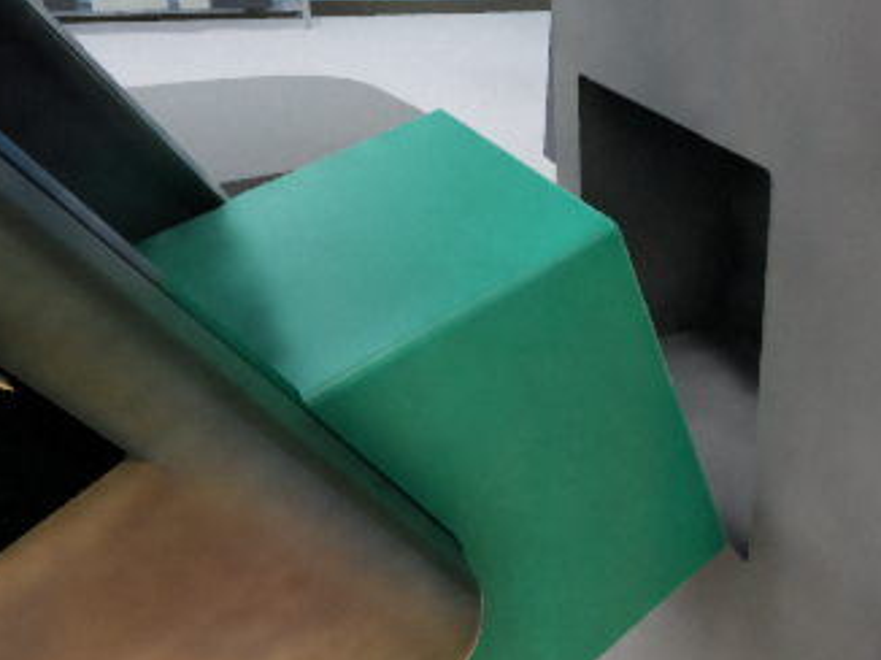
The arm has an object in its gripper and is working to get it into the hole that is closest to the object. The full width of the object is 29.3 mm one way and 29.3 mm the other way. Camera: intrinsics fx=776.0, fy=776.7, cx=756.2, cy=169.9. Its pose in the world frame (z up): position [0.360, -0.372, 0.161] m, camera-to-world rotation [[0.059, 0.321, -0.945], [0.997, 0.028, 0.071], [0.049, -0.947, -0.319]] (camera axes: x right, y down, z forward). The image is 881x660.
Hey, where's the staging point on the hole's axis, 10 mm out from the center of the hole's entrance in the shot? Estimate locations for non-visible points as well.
(535, 322)

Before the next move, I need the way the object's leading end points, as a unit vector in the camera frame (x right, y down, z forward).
[0.75, -0.45, 0.48]

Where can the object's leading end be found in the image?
(578, 312)

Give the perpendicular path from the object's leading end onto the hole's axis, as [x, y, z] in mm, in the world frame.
[-0.3, -0.2, -0.1]

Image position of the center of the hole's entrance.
(653, 292)

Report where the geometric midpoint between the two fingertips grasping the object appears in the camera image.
(246, 575)

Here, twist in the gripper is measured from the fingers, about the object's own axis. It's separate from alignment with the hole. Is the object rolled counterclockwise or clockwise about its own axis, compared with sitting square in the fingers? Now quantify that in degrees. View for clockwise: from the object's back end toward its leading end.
1° clockwise

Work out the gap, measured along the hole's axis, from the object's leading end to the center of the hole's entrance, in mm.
6.6

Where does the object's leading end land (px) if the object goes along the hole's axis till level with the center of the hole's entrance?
(655, 293)

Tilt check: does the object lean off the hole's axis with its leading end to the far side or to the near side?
near side

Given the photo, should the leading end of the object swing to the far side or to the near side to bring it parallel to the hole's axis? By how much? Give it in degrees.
5° to the far side

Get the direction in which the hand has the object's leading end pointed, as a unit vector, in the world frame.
[-0.55, 0.77, 0.31]

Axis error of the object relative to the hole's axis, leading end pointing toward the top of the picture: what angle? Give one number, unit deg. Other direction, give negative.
+18

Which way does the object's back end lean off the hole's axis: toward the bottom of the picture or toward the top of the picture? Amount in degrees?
18° down

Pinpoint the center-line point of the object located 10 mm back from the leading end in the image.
(458, 387)
